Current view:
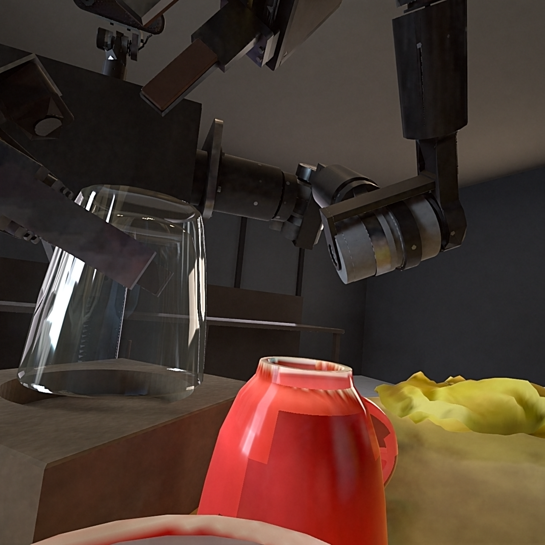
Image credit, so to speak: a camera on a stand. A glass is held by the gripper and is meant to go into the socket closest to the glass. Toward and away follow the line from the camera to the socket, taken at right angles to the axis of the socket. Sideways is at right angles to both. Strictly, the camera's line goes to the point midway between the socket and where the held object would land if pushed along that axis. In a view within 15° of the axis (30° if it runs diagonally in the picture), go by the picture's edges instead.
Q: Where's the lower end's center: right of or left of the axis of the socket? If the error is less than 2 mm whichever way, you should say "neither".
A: Right

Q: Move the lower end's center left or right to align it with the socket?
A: Left

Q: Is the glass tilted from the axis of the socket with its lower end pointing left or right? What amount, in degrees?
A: 0°

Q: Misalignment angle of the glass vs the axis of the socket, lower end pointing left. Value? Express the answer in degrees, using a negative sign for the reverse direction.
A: 0

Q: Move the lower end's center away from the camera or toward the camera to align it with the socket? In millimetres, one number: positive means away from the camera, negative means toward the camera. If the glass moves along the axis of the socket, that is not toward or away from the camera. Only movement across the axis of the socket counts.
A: 0

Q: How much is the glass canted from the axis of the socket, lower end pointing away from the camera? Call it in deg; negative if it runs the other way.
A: -1

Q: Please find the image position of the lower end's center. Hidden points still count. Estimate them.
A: [118, 378]

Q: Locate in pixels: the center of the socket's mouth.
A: [105, 385]

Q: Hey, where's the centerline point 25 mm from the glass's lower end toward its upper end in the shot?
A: [126, 321]

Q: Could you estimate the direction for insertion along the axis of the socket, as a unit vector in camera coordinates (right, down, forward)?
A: [-0.09, 0.99, -0.12]

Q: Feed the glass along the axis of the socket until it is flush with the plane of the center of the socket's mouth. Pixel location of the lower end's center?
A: [117, 385]

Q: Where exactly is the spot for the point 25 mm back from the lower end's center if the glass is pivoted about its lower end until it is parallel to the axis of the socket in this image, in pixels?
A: [126, 321]

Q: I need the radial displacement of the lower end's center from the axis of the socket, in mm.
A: 5
